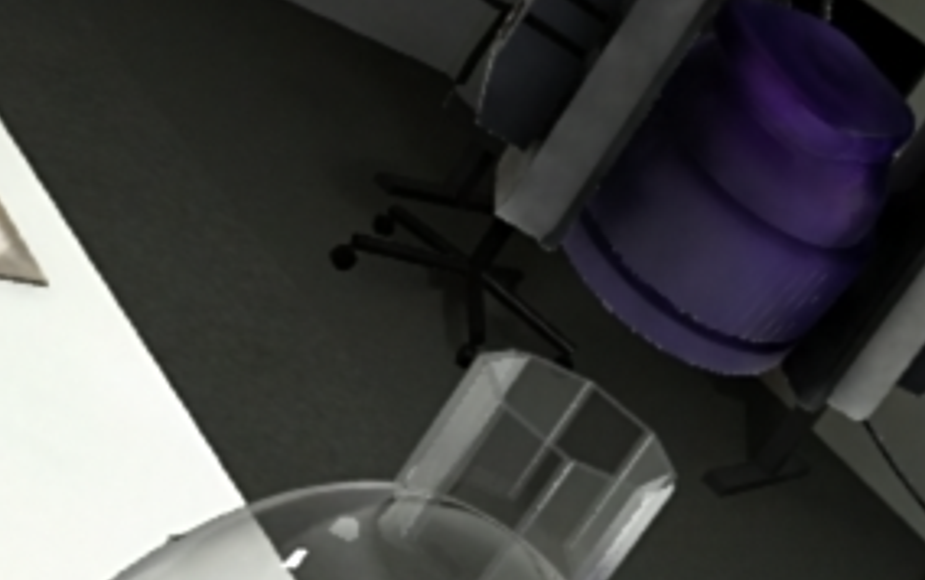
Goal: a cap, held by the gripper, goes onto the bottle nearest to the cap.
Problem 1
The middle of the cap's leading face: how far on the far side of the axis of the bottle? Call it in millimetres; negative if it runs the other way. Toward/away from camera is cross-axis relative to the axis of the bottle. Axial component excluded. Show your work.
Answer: Leading end at (674, 261), bottle at (580, 417)
Gap along the axis ≈ 21.5 mm
Pushed straight on, it lands at (567, 412)
Its miss has a component of 4.0 px nearer to the camera
Scale that way ≈ 3.04 px/mm
Offset = 4.0 / 3.04 = 1.3 mm
So: -1.3
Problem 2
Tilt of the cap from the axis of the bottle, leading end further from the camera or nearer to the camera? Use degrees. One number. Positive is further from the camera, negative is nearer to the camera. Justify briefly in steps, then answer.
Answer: If it were straight, the cap would be seen about 78° from end-on
It's seen about 60° from end-on
Its top leans 78 - 60 = 18° nearer to the camera, so its leading end points further from the camera
So: 18
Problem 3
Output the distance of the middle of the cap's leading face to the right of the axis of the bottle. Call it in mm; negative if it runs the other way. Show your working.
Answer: Leading end at (674, 261), bottle at (580, 417)
Gap along the axis ≈ 21.5 mm
Pushed straight on, it lands at (567, 412)
Its miss has a component of 13.3 px to the left
Scale that way ≈ 8.81 px/mm
Offset = 13.3 / 8.81 = 1.5 mm
So: -1.5
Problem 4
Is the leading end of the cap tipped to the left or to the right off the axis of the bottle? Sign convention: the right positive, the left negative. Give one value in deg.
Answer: -4
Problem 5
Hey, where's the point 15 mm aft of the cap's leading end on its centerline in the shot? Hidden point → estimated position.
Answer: (754, 165)
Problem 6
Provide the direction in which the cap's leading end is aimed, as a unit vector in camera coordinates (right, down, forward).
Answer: [-0.60, 0.64, 0.49]
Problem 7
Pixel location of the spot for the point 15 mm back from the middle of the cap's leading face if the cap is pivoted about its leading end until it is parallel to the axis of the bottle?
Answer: (753, 149)
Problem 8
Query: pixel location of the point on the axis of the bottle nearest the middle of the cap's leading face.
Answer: (686, 267)
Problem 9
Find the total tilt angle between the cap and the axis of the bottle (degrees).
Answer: 19
